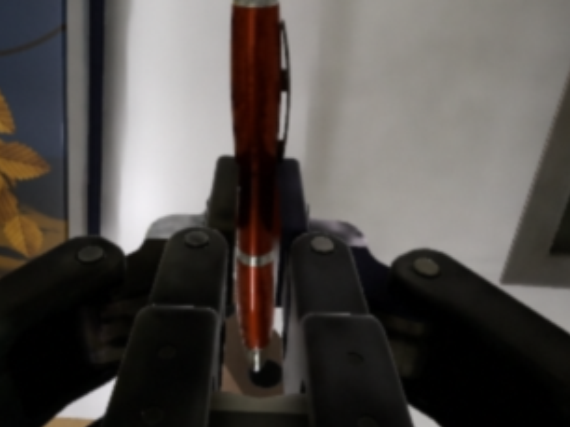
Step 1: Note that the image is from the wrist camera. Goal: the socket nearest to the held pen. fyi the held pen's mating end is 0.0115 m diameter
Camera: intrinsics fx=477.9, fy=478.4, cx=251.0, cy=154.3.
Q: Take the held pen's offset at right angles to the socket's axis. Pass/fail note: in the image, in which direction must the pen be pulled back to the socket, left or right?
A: Right

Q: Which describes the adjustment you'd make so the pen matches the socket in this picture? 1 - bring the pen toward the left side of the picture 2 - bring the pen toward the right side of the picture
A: 2

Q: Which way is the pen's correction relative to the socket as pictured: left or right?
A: Right

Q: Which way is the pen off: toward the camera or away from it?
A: Toward the camera, 2.1 mm.

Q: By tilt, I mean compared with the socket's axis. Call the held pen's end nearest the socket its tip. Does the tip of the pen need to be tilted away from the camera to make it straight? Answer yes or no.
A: no
